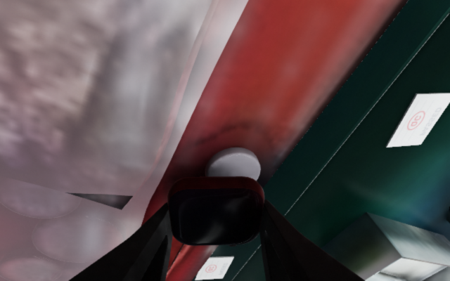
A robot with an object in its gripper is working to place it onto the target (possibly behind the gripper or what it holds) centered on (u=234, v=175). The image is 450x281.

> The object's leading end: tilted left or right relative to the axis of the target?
Right

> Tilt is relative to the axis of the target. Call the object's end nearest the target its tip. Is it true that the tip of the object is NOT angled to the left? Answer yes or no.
yes

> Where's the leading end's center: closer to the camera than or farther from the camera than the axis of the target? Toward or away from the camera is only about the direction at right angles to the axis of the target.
Farther

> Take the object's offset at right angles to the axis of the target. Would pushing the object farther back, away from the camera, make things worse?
Yes

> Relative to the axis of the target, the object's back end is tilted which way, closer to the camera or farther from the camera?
Closer

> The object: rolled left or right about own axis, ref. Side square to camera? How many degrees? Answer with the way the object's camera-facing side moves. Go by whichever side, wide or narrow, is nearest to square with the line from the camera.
0°
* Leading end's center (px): [216, 202]
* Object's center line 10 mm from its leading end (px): [216, 218]
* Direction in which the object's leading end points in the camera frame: [-0.04, -0.52, 0.86]
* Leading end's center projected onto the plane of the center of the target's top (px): [212, 184]
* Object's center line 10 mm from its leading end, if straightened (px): [219, 219]
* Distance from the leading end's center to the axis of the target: 12.6 mm
